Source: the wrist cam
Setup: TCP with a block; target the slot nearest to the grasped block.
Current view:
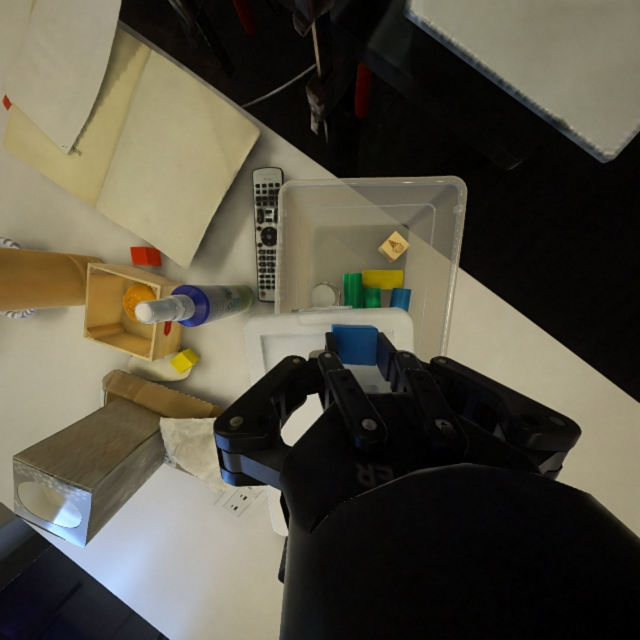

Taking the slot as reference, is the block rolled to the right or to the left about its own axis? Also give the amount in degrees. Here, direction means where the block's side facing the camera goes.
left, 8°
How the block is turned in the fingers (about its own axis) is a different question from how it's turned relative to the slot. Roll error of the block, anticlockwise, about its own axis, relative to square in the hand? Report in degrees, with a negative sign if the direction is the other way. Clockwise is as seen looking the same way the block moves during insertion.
-7
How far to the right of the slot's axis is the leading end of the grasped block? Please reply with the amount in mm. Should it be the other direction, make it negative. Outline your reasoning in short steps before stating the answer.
Leading end at (351, 361), slot at (359, 390)
Gap along the axis ≈ 21.9 mm
Pushed straight in, it lands at (350, 386)
Its miss has a component of 8.3 px to the left
Scale that way ≈ 1.23 px/mm
Offset = 8.3 / 1.23 = 6.7 mm
So: -6.7
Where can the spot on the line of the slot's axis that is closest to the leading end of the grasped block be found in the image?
(360, 364)
